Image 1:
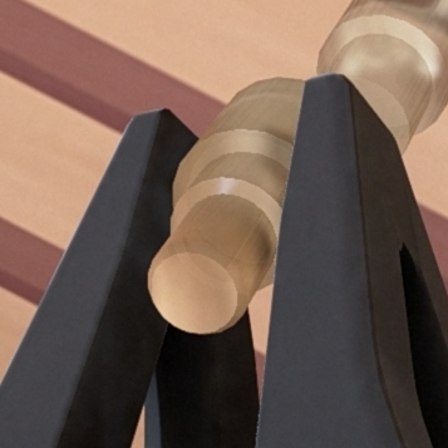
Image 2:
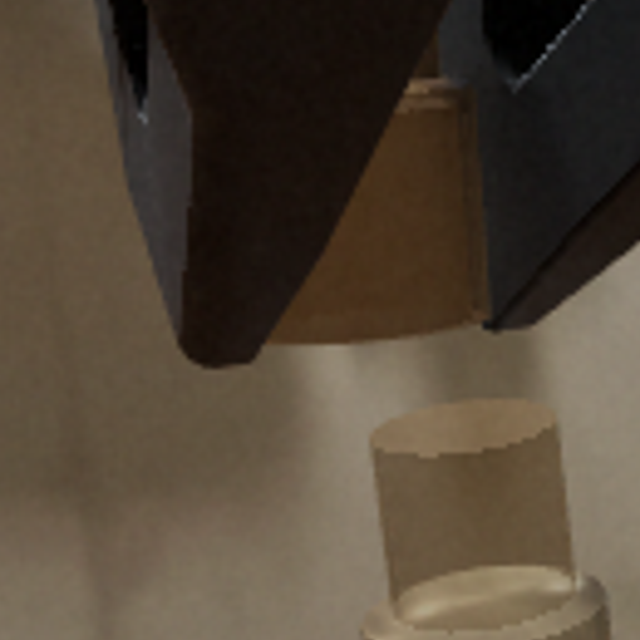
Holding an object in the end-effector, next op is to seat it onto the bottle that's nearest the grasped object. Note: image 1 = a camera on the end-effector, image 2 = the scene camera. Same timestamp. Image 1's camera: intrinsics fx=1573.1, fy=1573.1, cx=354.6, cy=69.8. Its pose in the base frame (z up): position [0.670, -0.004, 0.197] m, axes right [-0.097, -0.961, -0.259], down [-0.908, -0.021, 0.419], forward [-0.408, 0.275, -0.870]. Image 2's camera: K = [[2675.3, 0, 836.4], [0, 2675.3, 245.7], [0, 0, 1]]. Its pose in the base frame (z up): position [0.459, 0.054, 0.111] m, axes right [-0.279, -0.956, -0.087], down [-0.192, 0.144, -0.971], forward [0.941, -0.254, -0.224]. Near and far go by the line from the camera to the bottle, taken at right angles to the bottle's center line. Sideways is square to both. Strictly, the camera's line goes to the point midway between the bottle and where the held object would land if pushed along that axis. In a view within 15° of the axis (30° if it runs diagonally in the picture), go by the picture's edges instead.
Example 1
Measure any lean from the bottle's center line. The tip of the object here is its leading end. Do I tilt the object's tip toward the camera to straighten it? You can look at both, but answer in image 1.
Yes.
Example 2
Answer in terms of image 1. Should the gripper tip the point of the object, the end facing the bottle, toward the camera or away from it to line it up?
Toward the camera
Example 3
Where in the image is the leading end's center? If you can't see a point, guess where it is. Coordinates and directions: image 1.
(288, 148)
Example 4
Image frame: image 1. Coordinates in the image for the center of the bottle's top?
(355, 126)
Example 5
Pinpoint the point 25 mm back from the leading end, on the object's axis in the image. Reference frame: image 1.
(208, 269)
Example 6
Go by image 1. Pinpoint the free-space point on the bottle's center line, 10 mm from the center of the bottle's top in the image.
(327, 177)
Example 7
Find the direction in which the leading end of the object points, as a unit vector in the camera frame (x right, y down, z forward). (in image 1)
[0.21, -0.33, 0.92]
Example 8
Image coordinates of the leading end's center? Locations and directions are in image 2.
(364, 325)
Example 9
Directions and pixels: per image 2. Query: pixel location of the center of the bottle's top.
(463, 426)
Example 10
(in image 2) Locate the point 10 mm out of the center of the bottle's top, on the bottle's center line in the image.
(442, 253)
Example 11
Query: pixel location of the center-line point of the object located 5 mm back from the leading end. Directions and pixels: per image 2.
(357, 236)
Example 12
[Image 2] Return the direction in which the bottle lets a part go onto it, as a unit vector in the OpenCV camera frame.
[0.09, 0.97, 0.22]
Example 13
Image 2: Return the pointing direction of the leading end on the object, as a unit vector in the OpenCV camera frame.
[0.06, 0.99, 0.12]
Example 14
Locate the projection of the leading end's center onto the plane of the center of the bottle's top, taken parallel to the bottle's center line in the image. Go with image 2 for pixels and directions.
(378, 435)
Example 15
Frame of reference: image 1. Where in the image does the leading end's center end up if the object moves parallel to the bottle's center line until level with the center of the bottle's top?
(308, 117)
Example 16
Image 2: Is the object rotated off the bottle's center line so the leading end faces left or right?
left
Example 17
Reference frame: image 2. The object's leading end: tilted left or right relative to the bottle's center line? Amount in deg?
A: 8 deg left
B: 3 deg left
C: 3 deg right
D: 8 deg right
B
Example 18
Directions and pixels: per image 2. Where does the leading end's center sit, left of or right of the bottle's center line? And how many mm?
left, 5 mm
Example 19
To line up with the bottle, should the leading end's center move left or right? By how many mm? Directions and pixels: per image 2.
right, 5 mm
